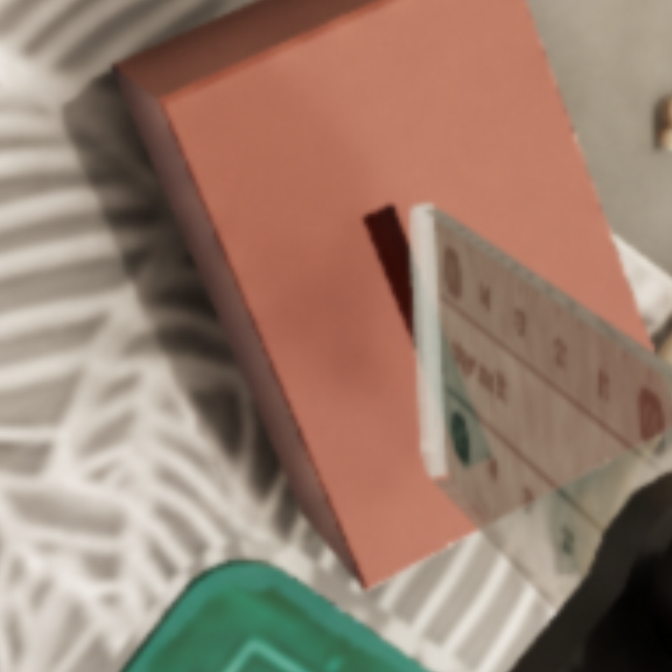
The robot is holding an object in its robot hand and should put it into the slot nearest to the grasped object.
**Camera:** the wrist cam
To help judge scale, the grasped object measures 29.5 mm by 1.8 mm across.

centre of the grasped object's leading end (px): [423, 334]
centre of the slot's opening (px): [428, 338]
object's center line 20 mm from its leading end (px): [484, 388]
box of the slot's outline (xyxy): [362, 202, 492, 470]
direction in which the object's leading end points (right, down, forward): [-0.33, -0.14, 0.93]
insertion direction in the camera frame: [-0.35, -0.14, 0.93]
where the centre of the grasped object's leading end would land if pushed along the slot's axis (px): [414, 328]
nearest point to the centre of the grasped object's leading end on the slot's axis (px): [437, 345]
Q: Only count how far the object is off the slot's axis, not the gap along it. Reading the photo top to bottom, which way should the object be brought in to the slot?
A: Toward the bottom
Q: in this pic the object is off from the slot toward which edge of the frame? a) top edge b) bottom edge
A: a
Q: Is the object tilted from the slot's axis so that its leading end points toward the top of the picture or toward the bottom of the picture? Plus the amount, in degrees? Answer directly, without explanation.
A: 0°
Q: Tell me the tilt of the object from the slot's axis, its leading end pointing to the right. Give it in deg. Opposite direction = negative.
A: 1
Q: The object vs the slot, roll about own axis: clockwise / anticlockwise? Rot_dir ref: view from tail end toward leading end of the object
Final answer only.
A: clockwise
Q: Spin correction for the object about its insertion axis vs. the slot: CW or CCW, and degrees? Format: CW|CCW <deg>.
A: CCW 19
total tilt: 1°
